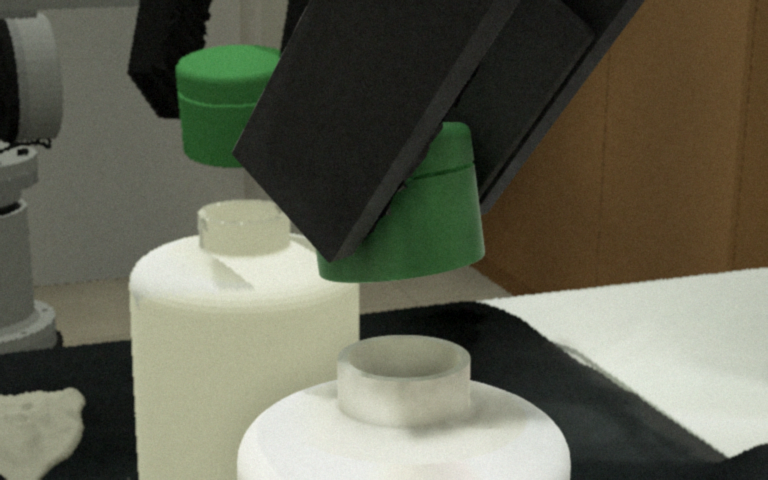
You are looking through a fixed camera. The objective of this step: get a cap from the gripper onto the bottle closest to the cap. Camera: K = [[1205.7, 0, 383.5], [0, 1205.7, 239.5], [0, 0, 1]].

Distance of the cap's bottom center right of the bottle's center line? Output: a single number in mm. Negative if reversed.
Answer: -0.4
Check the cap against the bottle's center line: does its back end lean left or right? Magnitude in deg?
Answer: 8 degrees left
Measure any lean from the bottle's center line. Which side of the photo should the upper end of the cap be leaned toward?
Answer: The right.
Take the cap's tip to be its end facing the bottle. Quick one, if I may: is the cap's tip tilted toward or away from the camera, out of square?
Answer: Toward
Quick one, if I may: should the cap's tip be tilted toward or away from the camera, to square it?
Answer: Away
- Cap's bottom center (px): (402, 264)
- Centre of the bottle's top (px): (403, 356)
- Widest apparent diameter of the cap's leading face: 167 px
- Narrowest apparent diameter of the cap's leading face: 29 px
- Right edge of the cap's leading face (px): (485, 254)
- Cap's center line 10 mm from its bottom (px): (395, 213)
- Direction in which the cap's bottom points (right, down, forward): [0.13, 0.98, 0.15]
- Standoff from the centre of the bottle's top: 18.8 mm
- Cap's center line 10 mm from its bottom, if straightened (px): (402, 214)
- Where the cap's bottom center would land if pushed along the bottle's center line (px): (401, 356)
